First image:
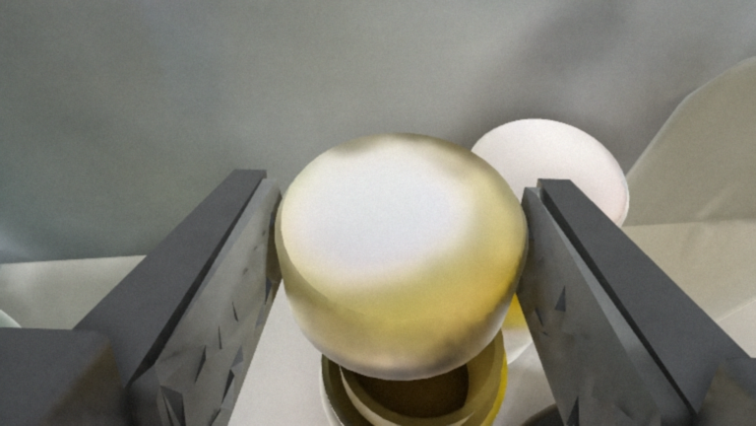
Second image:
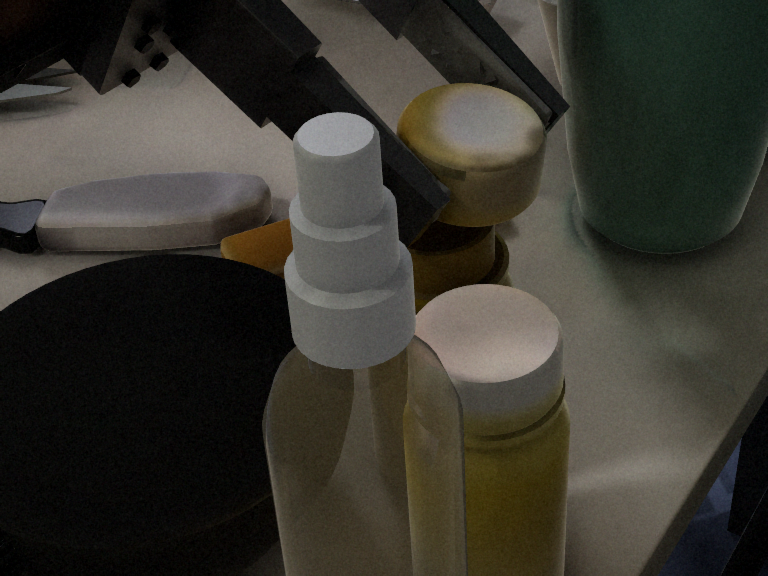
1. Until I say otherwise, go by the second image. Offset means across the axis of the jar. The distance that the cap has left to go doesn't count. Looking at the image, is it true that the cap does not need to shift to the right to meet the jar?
Yes
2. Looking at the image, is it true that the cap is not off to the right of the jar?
No
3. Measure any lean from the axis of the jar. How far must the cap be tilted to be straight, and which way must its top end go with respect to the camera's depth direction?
5 degrees, top end away from the camera
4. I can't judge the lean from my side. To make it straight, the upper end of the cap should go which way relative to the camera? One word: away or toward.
away
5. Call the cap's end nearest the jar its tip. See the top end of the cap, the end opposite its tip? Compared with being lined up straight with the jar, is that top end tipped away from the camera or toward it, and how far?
Toward the camera, 5 degrees.
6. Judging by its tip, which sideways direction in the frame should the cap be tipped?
Right
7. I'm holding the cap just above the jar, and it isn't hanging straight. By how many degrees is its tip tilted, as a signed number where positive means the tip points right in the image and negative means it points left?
-7°
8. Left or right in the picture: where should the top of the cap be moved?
Left
